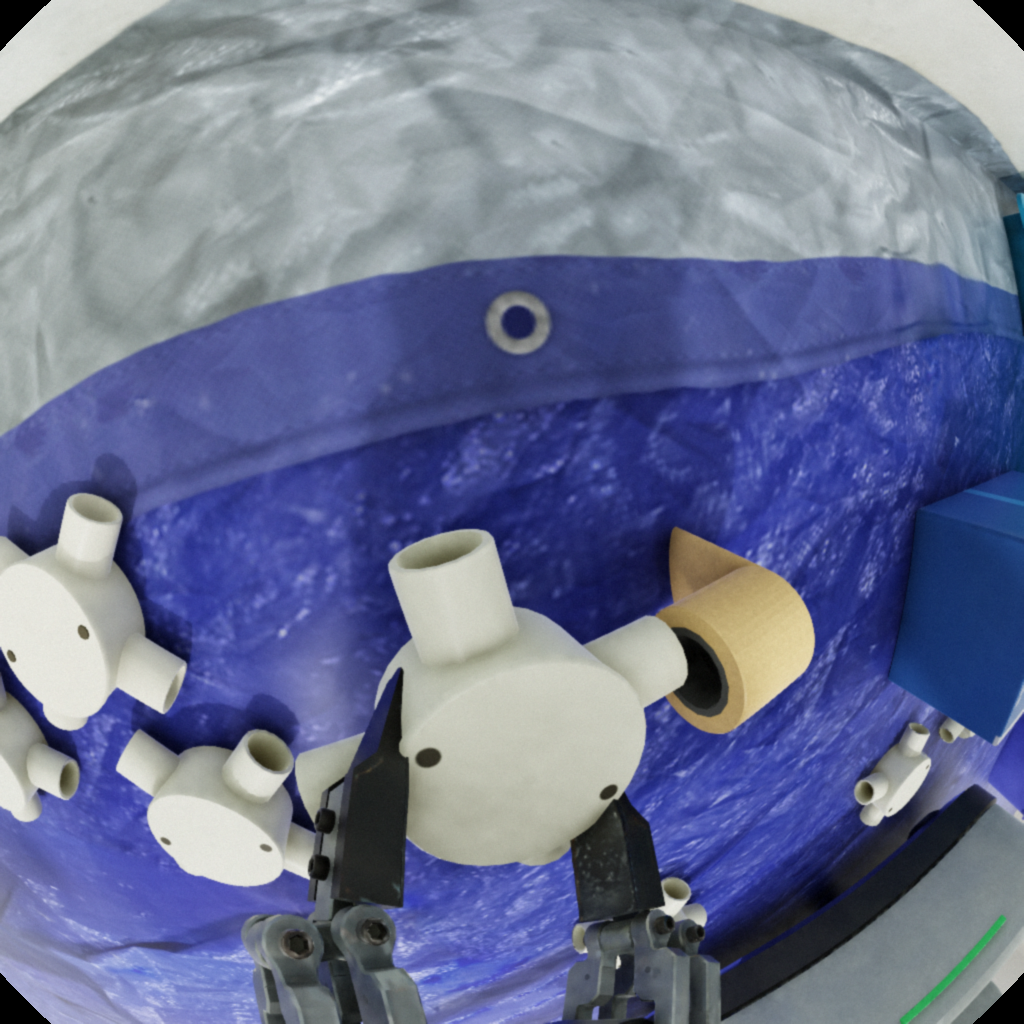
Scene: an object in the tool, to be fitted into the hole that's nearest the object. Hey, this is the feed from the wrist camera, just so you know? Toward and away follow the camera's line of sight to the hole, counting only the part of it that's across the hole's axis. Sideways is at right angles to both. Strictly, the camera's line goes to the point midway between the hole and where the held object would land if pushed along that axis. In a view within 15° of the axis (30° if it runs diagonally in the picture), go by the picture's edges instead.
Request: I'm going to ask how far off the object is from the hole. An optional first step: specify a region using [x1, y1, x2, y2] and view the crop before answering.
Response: [380, 430, 860, 910]
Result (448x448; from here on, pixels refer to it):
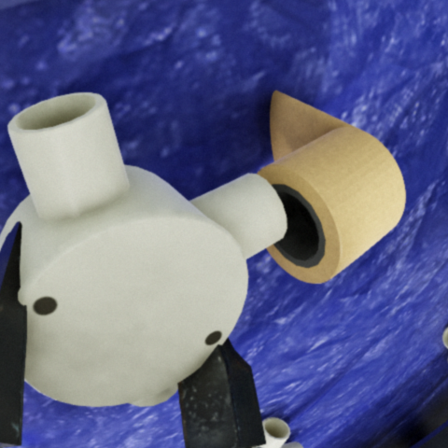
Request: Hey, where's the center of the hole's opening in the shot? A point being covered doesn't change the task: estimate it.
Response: (291, 226)
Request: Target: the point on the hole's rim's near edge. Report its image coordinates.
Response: (311, 215)
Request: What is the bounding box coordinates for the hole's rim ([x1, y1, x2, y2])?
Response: [266, 191, 319, 260]
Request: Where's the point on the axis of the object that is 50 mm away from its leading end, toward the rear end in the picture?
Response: (125, 273)
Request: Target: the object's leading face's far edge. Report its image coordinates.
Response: (251, 215)
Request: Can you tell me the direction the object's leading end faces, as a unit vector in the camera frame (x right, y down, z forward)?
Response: [0.91, -0.31, 0.28]
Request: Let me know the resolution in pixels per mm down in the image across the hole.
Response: 3.0
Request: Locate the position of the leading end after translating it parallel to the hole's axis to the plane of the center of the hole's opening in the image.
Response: (273, 201)
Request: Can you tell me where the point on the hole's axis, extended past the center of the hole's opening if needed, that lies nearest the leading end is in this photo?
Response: (281, 232)
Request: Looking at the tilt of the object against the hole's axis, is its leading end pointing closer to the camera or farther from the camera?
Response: closer
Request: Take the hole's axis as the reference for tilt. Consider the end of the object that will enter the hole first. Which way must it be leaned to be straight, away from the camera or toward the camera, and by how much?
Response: Away from the camera, 5°
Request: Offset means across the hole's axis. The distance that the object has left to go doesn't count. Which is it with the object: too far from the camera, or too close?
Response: Too far from the camera, 1.4 mm.
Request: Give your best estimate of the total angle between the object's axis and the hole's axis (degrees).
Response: 5 degrees
